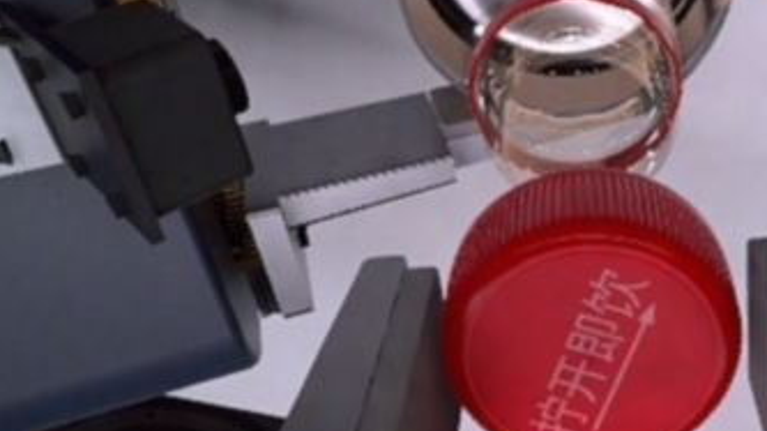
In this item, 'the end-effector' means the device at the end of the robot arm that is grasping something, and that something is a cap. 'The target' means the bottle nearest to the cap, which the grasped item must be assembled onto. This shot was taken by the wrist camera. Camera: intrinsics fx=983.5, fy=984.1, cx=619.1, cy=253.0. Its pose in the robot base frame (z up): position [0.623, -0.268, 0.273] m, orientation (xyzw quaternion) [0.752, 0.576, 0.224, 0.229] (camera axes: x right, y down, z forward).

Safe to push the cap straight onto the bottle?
No. Tilt the cap's rear end 8° away from the camera, pivoting on its leading end. Then push it straight on.

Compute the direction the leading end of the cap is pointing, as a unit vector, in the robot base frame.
[0.15, -0.01, -0.99]

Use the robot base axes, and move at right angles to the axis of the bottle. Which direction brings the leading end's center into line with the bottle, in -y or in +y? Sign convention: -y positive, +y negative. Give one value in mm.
-0.3

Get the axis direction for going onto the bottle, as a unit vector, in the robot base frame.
[0.00, 0.00, -1.00]

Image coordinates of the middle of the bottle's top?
(579, 135)

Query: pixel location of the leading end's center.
(590, 292)

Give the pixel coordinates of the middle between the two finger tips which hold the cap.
(599, 322)

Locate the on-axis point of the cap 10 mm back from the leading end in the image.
(592, 344)

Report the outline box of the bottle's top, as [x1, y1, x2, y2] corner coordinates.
[485, 49, 673, 211]

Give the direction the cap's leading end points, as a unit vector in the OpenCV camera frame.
[-0.05, -0.48, 0.87]

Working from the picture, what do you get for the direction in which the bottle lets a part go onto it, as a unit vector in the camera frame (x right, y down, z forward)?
[-0.07, -0.60, 0.79]

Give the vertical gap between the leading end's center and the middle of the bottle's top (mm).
32.3

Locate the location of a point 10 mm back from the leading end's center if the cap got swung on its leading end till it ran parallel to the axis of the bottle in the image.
(595, 355)

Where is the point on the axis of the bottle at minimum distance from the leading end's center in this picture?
(592, 288)

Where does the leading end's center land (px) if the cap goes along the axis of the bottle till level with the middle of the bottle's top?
(578, 138)
